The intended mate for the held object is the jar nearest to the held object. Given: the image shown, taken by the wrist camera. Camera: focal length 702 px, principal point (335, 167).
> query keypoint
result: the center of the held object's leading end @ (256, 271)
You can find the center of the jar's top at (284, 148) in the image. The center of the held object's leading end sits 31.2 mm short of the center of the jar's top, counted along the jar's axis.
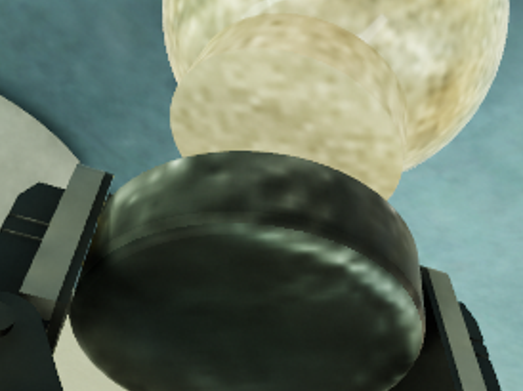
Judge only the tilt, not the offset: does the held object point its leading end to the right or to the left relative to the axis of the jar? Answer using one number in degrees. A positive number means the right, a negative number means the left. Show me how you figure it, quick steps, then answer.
Leading end at (256, 271)
10 mm back along its center line: (251, 312)
If it were straight, that would be at (240, 312)
The difference has a component of 9.9 px to the right
At about 5.29 px/mm, that's 9.9 / 5.29 = 1.9 mm
Its back end leans asin(1.9 / 10) = 11° that way, so its leading end points to the left
So: -11
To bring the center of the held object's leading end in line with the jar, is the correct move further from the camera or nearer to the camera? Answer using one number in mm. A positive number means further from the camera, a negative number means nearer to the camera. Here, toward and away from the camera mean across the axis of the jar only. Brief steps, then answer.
Leading end at (256, 271), jar at (284, 148)
Gap along the axis ≈ 31.2 mm
Pushed straight on, it lands at (295, 163)
Its miss has a component of 10.2 px further from the camera
Scale that way ≈ 3.01 px/mm
Offset = 10.2 / 3.01 = 3.4 mm
So: -3.4
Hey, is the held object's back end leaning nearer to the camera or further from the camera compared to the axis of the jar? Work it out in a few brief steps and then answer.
Leading end at (256, 271)
10 mm back along its center line: (251, 312)
If it were straight, that would be at (240, 312)
The difference has a component of 2.8 px nearer to the camera
At about 2.74 px/mm, that's 2.8 / 2.74 = 1.0 mm
Its back end leans asin(1.0 / 10) = 6° that way, so its leading end points further from the camera
So: Nearer
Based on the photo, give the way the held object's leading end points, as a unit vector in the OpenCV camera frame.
[0.00, -0.68, 0.73]
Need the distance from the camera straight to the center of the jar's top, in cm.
15.9 cm
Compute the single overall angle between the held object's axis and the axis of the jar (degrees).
12°
